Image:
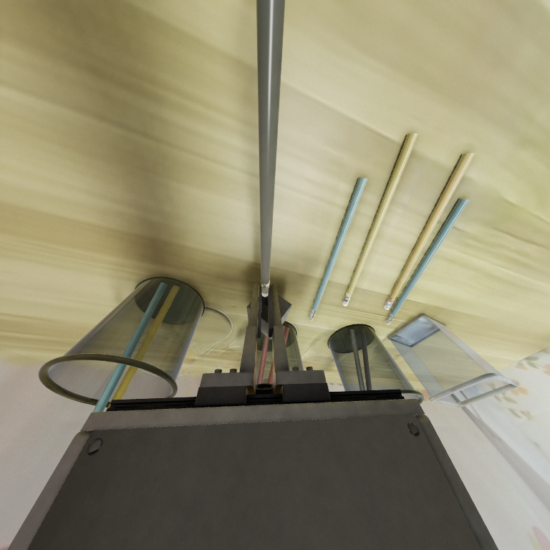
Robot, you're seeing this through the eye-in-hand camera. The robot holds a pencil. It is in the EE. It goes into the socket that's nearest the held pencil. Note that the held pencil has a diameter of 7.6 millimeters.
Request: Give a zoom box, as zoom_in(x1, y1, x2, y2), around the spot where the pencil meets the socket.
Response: zoom_in(210, 230, 310, 330)
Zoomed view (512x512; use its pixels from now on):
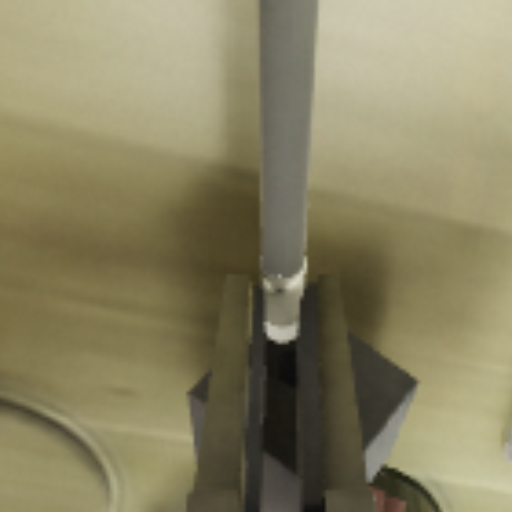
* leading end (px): x=282, y=328
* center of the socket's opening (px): x=295, y=367
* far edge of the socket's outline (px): x=297, y=349
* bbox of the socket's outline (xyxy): [275, 349, 315, 386]
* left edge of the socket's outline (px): x=274, y=365
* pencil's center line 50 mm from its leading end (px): x=285, y=150
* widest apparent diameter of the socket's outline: 41 px
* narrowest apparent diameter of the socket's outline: 37 px
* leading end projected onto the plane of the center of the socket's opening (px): x=278, y=371
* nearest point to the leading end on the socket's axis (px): x=300, y=324
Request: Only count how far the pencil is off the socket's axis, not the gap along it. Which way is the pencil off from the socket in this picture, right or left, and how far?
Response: Left, 3.4 mm
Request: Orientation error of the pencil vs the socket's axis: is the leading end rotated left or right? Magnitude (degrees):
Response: right, 1.8°
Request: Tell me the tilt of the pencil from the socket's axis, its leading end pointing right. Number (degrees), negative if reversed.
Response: 1.8
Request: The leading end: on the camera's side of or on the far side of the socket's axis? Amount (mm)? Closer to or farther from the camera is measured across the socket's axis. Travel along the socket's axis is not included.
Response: camera's side, 1.2 mm
